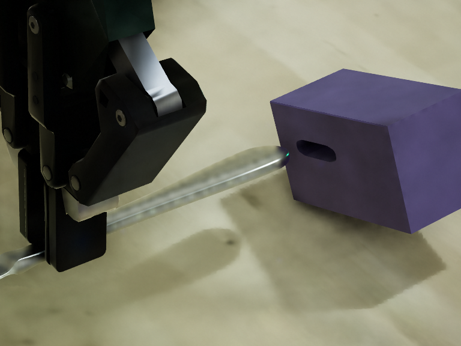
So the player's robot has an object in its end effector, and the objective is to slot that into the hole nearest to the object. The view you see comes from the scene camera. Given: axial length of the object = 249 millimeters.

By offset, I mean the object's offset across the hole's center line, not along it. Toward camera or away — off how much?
4.7 mm away from the camera.
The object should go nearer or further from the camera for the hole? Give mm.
Nearer, 4.7 mm.
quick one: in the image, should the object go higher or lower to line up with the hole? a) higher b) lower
b
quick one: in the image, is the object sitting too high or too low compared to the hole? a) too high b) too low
a
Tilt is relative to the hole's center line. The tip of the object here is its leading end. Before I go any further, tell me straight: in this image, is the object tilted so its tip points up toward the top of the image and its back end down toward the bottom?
No
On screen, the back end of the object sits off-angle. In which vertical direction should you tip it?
Down
